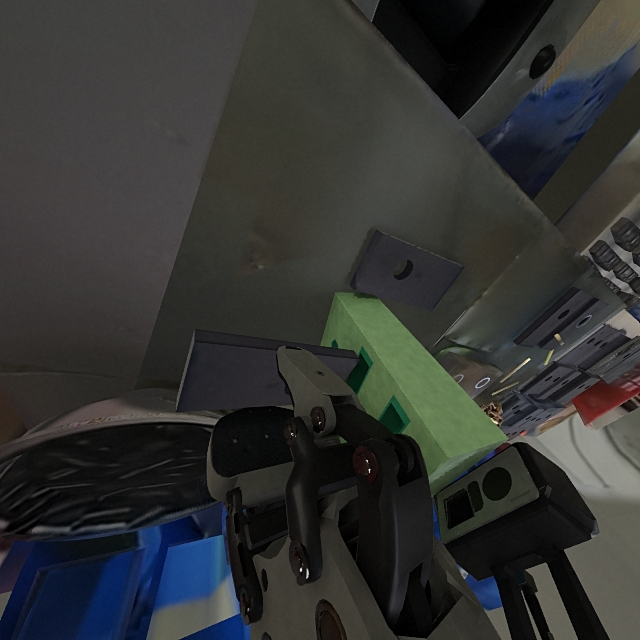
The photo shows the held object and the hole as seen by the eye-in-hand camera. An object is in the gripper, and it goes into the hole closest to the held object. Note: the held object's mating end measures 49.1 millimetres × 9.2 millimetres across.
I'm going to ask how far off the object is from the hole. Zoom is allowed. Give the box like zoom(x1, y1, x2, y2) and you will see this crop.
zoom(110, 190, 430, 510)
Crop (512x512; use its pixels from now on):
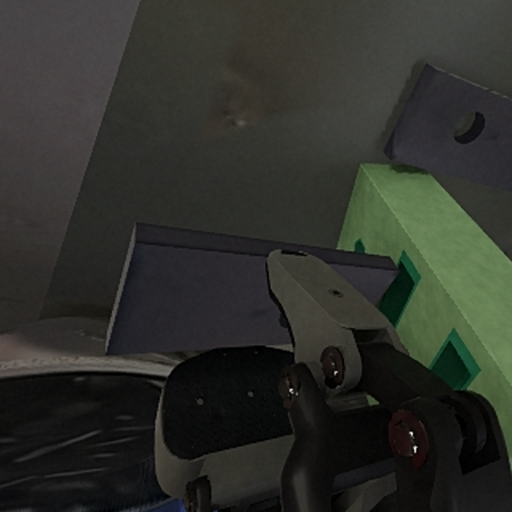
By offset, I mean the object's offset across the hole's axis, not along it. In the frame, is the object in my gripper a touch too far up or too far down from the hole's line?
up
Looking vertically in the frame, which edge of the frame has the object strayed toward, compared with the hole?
The top edge
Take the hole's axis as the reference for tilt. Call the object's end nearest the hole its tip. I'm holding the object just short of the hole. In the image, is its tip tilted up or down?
Down
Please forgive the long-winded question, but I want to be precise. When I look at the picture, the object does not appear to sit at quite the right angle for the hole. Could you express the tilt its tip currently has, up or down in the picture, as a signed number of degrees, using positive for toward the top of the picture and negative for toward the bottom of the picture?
-5°
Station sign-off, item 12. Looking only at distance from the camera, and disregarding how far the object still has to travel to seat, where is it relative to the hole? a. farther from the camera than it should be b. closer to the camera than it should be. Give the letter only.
a
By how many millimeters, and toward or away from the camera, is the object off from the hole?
3.7 mm away from the camera.
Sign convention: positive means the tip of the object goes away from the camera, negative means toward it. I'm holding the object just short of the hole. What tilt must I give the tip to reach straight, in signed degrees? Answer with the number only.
-15
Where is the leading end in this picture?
(369, 300)
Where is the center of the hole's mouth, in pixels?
(389, 311)
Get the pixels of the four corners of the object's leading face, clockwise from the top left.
(390, 256), (400, 271), (349, 340), (342, 325)
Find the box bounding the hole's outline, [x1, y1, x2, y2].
[369, 260, 415, 357]
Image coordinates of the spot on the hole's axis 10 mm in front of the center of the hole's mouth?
(370, 314)
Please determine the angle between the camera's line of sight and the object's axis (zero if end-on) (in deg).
50
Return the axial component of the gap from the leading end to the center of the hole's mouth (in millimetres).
7.9
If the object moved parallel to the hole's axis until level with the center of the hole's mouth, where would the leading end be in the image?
(383, 298)
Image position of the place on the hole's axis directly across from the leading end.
(374, 313)
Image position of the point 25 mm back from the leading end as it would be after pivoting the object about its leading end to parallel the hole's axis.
(319, 306)
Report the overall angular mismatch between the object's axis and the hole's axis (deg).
16
